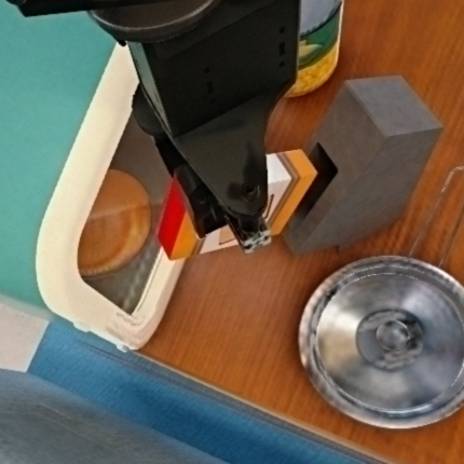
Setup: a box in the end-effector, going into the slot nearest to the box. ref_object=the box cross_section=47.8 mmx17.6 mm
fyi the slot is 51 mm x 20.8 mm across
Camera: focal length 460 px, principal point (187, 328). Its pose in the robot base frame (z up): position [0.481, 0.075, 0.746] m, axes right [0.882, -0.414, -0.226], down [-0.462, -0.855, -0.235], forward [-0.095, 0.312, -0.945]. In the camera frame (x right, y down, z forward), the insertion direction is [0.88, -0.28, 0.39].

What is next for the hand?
Move the box 2.5 mm further from the camera. Then slide it straight in.

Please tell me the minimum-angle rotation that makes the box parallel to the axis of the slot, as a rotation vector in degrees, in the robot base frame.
[0, 1, 0]

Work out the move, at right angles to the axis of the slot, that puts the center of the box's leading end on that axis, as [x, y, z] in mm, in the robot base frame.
[-1.0, 1.6, -1.7]

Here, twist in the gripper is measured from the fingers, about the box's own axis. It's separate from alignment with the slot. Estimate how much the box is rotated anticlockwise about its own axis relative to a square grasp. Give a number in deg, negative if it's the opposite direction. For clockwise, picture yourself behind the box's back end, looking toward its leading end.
0.8

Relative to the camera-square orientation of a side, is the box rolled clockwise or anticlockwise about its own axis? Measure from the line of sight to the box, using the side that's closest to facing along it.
anticlockwise
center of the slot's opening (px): (305, 190)
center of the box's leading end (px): (290, 193)
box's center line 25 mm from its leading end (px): (253, 202)
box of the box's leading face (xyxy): [266, 147, 320, 234]
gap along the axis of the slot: 12.3 mm
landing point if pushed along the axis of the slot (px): (308, 190)
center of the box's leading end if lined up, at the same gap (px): (287, 194)
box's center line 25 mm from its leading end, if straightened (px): (253, 201)
